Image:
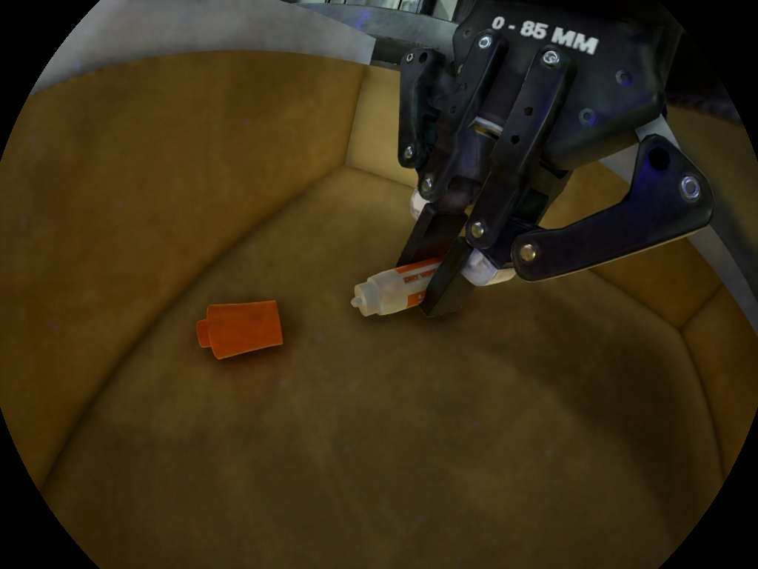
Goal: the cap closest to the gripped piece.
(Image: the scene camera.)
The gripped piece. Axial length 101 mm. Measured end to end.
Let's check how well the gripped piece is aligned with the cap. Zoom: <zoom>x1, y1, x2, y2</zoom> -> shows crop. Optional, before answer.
<zoom>210, 210, 420, 420</zoom>
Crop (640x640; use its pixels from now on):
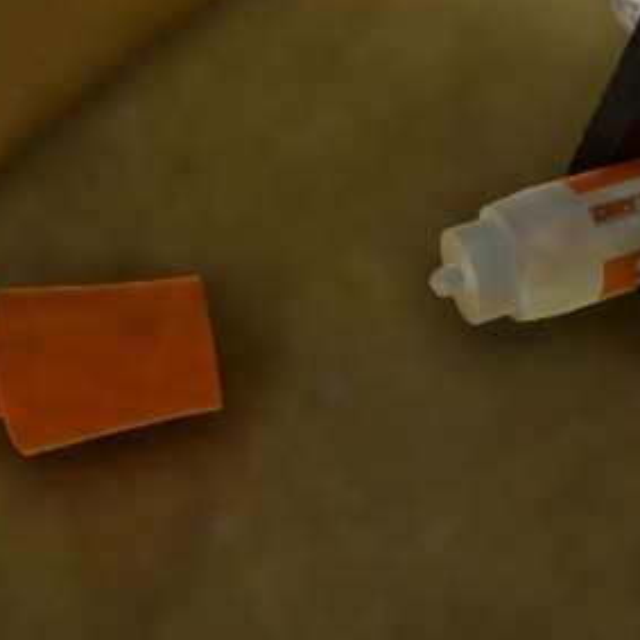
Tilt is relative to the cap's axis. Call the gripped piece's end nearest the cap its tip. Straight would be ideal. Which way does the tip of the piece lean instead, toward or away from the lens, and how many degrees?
Away from the lens, 4.9°
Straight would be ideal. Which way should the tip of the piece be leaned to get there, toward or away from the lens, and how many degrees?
Toward the lens, 4.9°
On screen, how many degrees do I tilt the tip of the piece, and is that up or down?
7.2°, up
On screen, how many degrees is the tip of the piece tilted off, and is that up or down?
7.2°, down
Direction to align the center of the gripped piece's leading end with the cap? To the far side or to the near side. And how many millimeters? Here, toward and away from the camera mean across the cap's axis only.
Unclear from this view: somewhere between 12.0 mm to the near side and 4.0 mm to the far side. I'd look again from closer, or from another side.
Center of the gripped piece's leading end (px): (431, 286)
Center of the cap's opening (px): (208, 342)
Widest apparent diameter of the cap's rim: 121 px
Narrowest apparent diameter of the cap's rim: 8 px
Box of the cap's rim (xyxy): [198, 282, 220, 401]
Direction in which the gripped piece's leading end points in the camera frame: [-0.90, 0.26, -0.36]
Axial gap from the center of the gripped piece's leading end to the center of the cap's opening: 28.5 mm
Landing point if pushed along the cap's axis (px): (204, 322)
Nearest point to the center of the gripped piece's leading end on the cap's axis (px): (438, 304)
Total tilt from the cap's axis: 8.7°
